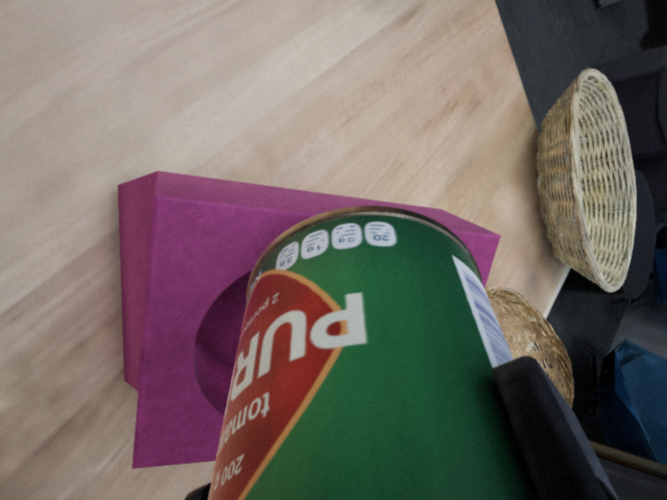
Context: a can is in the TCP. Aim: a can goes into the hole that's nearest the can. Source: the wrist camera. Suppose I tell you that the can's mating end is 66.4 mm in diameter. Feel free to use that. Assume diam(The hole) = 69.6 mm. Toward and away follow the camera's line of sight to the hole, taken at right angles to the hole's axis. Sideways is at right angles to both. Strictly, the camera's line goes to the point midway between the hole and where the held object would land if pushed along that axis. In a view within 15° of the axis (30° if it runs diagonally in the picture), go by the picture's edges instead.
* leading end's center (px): (363, 302)
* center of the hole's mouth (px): (294, 348)
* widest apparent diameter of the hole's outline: 197 px
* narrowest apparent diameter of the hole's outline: 161 px
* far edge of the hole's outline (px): (337, 408)
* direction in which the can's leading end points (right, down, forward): [-0.02, -0.61, 0.79]
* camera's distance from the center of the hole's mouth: 16.5 cm
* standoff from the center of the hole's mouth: 29.2 mm
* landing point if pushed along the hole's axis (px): (330, 266)
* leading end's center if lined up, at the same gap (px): (318, 398)
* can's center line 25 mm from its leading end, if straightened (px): (403, 347)

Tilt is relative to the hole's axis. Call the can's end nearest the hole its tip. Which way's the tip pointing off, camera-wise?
Toward the camera.

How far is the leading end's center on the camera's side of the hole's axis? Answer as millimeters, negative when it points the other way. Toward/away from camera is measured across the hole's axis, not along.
+19.7

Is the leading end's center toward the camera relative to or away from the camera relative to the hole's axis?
toward

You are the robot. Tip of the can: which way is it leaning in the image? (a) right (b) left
a

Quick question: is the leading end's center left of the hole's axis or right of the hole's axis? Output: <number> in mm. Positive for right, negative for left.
+26.4
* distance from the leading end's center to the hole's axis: 32.9 mm
